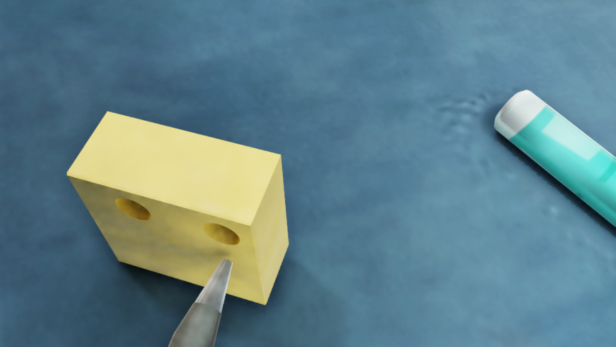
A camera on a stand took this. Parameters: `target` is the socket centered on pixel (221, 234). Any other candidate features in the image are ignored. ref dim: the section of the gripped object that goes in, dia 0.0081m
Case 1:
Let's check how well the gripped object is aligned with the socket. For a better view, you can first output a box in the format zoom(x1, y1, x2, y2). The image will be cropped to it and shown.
zoom(130, 160, 300, 330)
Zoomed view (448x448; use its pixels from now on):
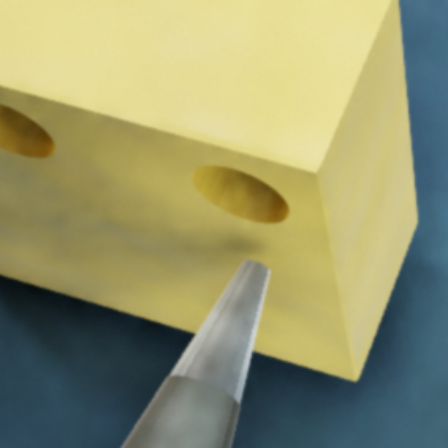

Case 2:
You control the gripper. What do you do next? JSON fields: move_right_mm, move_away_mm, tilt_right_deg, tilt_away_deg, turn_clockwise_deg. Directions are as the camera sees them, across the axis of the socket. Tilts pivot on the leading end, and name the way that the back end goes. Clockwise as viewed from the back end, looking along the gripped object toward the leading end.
{"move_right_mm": -4.0, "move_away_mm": -8.0, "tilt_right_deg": -1, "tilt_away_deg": -2, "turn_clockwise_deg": 0}
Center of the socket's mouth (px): (240, 195)
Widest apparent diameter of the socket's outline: 105 px
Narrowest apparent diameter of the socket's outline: 43 px
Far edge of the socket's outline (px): (232, 214)
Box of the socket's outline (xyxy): [191, 165, 289, 223]
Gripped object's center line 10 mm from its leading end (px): (215, 363)
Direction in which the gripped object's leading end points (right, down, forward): [0.30, -0.80, 0.51]
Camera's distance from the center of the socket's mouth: 14.7 cm
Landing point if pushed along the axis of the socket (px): (266, 244)
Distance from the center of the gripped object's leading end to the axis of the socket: 9 mm
